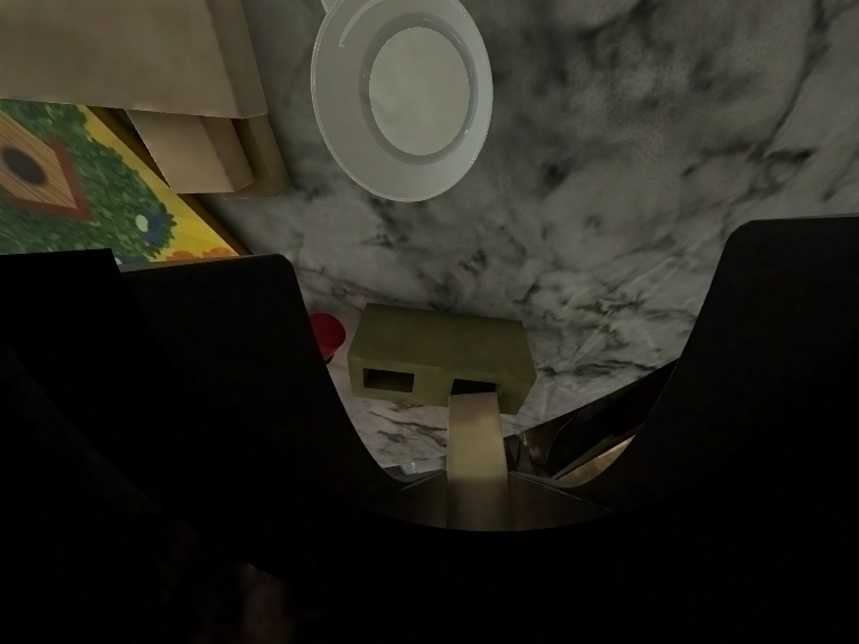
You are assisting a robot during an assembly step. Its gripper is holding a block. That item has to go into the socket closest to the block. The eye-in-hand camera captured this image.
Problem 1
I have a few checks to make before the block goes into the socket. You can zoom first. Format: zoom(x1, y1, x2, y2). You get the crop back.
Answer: zoom(260, 350, 540, 630)
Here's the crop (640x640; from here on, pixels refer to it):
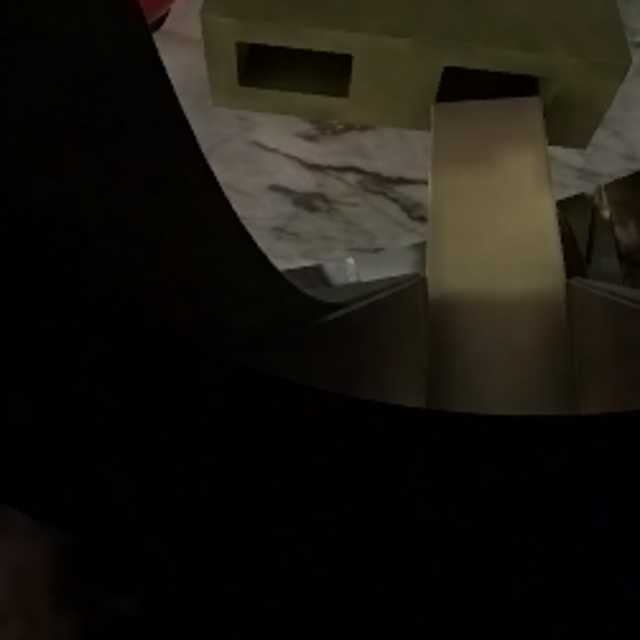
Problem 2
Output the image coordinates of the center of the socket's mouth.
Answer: (495, 94)
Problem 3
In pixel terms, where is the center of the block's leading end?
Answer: (488, 119)
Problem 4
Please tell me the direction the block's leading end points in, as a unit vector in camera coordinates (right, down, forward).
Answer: [0.08, -0.56, 0.82]
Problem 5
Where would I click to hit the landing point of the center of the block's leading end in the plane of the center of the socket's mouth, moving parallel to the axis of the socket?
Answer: (488, 110)
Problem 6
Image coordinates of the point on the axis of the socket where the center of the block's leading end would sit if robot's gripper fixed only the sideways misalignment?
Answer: (495, 103)
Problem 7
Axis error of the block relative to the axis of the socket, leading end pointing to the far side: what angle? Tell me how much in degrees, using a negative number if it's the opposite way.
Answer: 6
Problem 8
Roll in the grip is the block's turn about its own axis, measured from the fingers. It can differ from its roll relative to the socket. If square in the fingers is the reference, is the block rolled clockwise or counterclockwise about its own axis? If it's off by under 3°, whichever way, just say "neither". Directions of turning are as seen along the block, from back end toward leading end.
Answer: Counterclockwise
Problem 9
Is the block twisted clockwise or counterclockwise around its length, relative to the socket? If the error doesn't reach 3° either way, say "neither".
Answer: Counterclockwise
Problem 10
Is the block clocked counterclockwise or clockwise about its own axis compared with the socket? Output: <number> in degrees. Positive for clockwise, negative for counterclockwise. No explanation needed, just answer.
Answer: -17
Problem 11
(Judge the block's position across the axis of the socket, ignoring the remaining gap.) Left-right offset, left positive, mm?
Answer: 1.9 mm
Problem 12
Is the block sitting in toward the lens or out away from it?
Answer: out
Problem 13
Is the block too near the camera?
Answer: No
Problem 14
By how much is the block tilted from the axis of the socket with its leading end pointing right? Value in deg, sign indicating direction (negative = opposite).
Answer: 0
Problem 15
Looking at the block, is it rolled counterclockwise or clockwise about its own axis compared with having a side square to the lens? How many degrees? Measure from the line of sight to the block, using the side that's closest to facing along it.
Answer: Counterclockwise, 4°
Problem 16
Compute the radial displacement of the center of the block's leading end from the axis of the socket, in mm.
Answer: 6.7 mm
